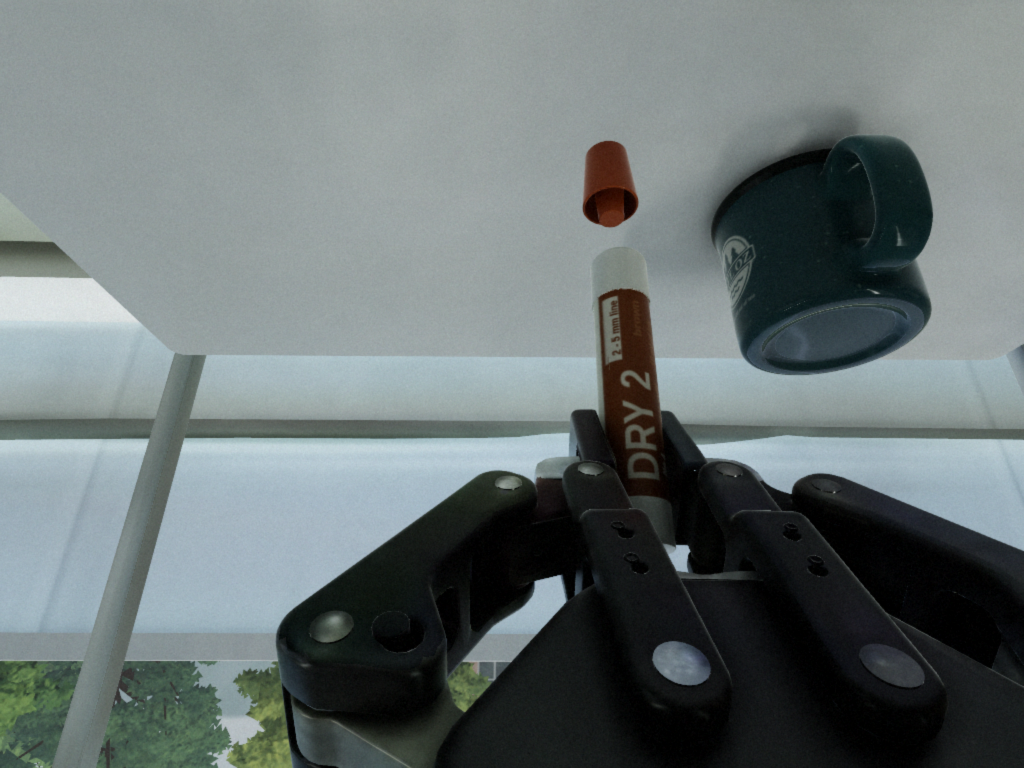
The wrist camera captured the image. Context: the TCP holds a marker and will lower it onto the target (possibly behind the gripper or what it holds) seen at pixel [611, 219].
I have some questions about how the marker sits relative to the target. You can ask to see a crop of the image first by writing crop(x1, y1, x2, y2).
crop(560, 170, 720, 330)
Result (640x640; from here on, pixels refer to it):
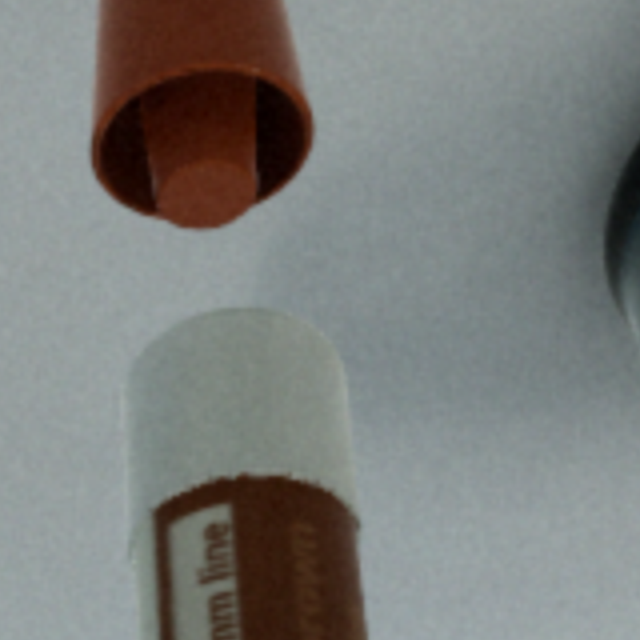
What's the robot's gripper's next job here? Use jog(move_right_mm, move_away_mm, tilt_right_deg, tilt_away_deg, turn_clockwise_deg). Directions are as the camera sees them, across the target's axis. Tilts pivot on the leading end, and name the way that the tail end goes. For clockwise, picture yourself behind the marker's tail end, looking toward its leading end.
jog(-0.6, -0.3, 0, 5, 0)
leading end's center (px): [231, 378]
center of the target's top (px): [206, 198]
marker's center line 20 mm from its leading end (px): [248, 580]
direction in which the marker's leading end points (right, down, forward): [0.03, -0.87, 0.50]
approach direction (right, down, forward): [0.00, -0.90, 0.43]
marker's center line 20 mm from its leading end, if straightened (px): [251, 591]
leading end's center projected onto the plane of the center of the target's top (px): [213, 199]
